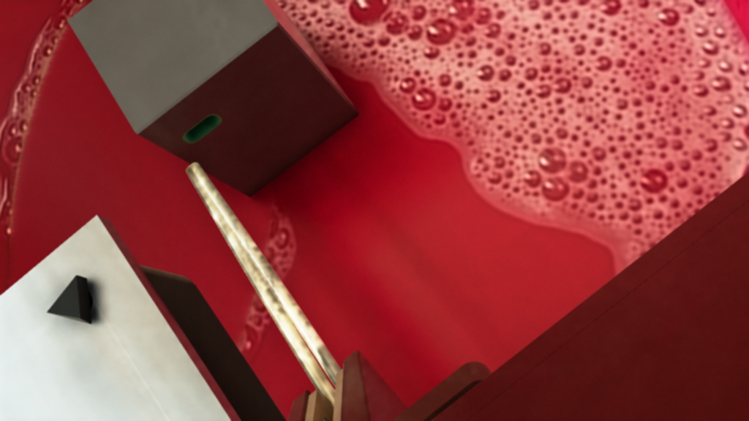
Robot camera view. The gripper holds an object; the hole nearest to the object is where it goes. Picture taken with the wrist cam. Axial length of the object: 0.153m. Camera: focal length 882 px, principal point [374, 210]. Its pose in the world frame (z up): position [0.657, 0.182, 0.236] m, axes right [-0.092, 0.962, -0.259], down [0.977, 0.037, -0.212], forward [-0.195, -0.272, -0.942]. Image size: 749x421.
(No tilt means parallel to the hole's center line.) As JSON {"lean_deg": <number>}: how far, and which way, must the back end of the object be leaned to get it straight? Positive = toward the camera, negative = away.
{"lean_deg": -7}
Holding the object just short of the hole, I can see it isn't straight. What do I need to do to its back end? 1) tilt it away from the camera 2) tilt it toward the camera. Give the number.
1
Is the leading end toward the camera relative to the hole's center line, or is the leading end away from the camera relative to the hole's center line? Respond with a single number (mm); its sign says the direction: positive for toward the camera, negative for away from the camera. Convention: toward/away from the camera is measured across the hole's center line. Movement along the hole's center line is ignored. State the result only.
-3.0
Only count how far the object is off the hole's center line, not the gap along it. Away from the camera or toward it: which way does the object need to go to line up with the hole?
toward
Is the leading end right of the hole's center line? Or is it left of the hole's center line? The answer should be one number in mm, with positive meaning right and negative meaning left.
-6.2
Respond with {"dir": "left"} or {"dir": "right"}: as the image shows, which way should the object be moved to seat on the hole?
{"dir": "right"}
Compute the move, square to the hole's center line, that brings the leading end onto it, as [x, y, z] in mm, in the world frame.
[-4.3, 5.2, 1.5]
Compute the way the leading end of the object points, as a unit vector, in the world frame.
[-0.74, -0.66, -0.11]
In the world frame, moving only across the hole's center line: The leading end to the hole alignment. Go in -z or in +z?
+z
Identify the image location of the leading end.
[191, 165]
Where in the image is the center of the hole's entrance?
[202, 128]
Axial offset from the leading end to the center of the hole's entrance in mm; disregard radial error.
4.5 mm
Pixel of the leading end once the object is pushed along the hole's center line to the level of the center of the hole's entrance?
[181, 149]
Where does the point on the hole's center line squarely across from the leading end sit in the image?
[212, 145]
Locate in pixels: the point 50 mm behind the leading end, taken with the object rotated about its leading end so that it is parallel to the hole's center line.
[312, 361]
